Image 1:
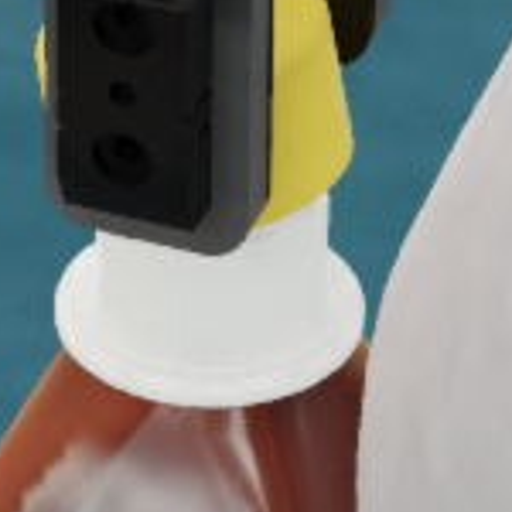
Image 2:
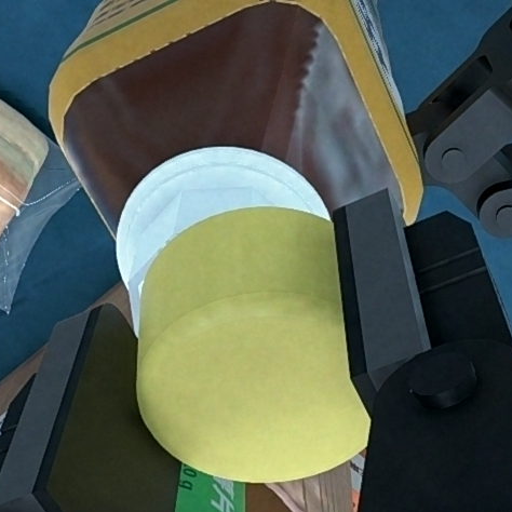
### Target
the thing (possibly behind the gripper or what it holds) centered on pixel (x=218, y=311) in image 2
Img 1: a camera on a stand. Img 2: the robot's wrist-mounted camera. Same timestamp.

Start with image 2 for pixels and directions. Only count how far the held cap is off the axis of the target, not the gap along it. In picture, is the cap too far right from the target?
Yes
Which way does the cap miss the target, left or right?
right
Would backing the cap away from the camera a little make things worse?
No
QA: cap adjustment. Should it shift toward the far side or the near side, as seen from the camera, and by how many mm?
Far side, 6 mm
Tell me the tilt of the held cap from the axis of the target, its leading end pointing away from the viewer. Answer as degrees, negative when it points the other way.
-10
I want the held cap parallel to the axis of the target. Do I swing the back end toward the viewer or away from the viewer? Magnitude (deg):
toward, 10 deg
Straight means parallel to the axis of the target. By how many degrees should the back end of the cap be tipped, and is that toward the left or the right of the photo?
4°, toward the left.
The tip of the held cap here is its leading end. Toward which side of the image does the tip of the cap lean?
Left
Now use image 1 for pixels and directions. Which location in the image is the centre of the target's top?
[211, 175]
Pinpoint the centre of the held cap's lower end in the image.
[205, 163]
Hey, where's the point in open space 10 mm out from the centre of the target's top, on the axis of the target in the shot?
[212, 97]
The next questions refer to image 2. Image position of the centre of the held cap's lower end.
[261, 305]
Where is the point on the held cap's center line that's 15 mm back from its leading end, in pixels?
[266, 388]
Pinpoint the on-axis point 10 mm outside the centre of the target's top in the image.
[213, 350]
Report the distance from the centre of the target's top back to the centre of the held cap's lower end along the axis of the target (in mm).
7 mm
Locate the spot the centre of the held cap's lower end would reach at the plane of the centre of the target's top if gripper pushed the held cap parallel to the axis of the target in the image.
[262, 278]
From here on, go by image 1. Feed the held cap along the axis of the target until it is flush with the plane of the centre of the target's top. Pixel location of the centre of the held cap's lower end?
[204, 218]
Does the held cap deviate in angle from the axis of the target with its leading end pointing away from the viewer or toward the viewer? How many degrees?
toward, 4 deg
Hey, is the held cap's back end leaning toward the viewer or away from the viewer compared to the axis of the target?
away
